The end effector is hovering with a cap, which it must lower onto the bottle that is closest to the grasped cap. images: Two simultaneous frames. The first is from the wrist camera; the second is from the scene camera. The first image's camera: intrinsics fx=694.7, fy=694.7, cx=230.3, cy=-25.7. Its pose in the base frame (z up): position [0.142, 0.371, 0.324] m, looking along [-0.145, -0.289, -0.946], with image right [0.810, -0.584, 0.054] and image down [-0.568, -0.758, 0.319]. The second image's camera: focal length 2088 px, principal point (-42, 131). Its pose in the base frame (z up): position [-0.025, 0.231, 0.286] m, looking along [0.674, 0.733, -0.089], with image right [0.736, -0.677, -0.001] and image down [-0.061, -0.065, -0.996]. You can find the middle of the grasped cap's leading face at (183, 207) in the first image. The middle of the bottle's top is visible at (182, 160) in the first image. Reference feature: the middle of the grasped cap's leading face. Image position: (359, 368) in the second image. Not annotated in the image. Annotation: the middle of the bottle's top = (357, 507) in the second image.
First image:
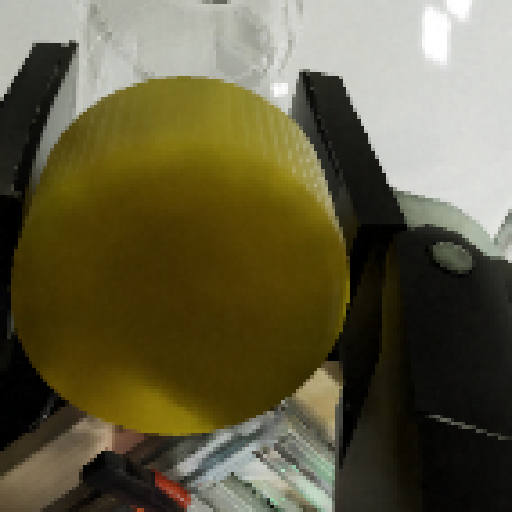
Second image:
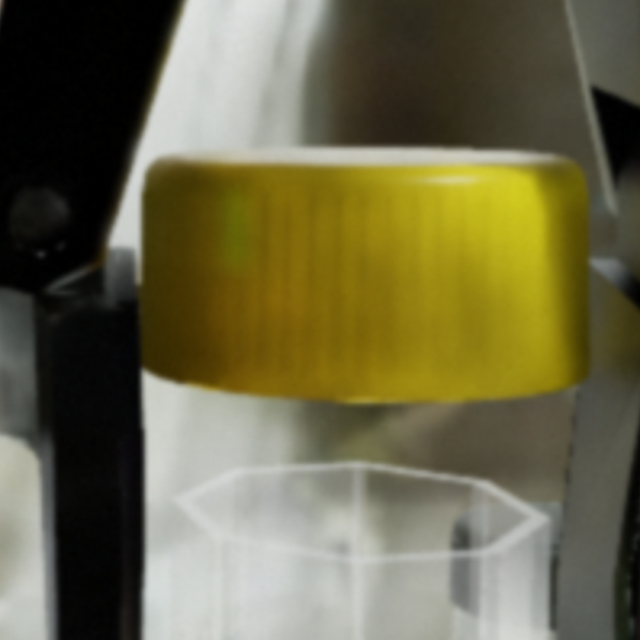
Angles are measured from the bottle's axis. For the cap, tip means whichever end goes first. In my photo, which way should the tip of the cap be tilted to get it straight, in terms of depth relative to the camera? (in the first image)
Toward the camera
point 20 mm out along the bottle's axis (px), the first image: (180, 265)
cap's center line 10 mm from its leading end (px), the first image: (182, 261)
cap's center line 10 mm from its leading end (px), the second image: (360, 242)
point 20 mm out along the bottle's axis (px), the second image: (362, 257)
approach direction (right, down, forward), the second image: [0.00, 1.00, 0.09]
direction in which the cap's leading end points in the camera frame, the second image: [0.00, 1.00, 0.03]
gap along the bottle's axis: 11.1 mm
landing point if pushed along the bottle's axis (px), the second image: (357, 504)
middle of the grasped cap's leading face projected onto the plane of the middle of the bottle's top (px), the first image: (184, 155)
